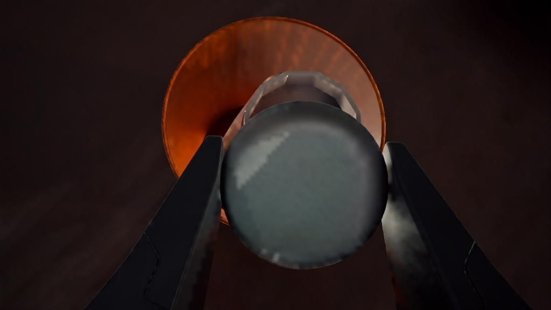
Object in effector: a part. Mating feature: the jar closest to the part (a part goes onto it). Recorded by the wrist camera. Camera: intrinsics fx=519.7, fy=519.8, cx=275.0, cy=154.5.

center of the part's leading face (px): (300, 188)
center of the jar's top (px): (303, 127)
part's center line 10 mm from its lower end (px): (303, 182)
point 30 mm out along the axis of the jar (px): (322, 97)
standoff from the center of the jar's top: 12.3 mm
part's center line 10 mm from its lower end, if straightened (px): (306, 183)
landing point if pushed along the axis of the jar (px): (294, 193)

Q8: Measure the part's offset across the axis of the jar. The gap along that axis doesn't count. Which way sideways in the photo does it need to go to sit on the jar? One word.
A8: right

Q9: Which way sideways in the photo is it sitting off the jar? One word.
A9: left

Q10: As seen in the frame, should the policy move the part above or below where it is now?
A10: Above

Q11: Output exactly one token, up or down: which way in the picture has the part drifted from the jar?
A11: down

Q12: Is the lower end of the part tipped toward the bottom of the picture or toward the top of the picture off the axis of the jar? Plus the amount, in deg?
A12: down, 1°
